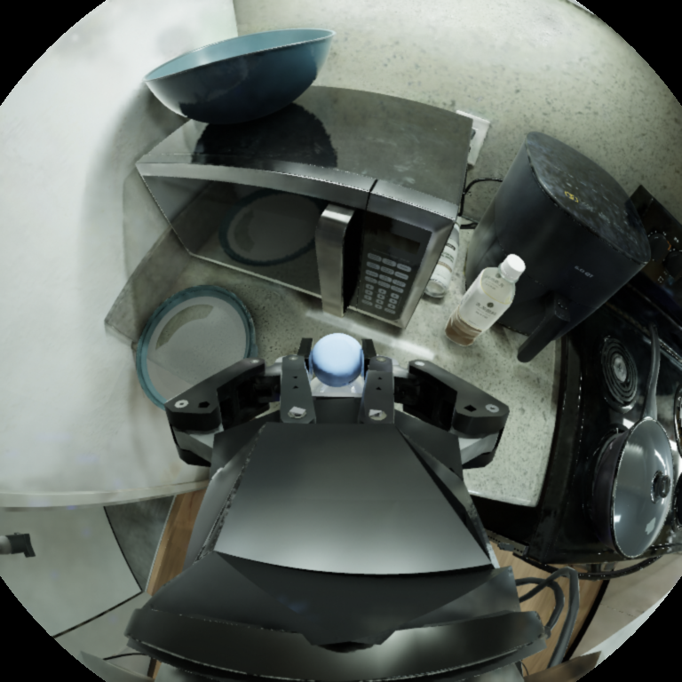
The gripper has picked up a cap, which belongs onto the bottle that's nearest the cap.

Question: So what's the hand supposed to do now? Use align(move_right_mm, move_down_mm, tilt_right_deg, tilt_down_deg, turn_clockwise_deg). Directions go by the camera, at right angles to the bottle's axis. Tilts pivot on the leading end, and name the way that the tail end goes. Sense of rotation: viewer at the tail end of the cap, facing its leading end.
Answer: align(0.1, 12.3, -1, 9, 0)
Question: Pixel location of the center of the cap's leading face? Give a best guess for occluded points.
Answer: (337, 364)
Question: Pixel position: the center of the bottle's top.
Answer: (337, 393)
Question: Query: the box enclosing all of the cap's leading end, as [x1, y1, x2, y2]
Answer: [312, 342, 362, 387]
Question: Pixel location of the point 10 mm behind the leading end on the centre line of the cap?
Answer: (337, 357)
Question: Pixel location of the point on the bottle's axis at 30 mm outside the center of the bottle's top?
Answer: (337, 384)
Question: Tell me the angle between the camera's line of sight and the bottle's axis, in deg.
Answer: 12
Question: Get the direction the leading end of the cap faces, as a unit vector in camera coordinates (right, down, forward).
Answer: [-0.01, 0.51, 0.86]
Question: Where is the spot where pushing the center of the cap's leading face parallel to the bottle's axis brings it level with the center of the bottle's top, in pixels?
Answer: (337, 377)
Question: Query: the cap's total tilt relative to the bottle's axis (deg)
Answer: 9
